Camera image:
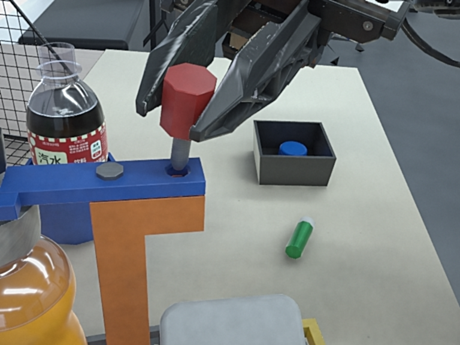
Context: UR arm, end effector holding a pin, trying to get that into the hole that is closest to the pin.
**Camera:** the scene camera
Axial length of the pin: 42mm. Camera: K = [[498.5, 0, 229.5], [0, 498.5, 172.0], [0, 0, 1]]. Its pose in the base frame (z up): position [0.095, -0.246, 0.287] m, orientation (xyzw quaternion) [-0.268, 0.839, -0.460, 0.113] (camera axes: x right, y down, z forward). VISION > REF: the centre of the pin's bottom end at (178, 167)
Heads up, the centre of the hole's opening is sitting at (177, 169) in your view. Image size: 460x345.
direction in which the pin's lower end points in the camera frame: [-0.18, 0.70, 0.69]
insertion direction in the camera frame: [-0.06, 0.83, 0.55]
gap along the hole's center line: 1.4 mm
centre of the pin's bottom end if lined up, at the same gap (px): (177, 166)
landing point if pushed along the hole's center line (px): (178, 170)
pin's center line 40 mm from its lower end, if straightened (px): (178, 70)
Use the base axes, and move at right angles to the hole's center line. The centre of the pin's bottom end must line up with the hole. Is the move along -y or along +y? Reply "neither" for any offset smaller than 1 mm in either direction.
neither
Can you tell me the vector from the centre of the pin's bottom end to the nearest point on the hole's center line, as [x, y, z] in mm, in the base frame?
[0.2, 0.0, 0.0]
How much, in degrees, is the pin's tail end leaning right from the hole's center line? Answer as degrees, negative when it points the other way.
5.9
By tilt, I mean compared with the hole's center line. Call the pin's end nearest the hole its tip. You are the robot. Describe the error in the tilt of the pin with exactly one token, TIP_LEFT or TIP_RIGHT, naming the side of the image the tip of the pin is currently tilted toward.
TIP_LEFT
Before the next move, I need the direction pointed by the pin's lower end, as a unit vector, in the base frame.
[0.20, -0.09, -0.98]
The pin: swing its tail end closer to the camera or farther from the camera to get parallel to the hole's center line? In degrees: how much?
farther, 11.3°
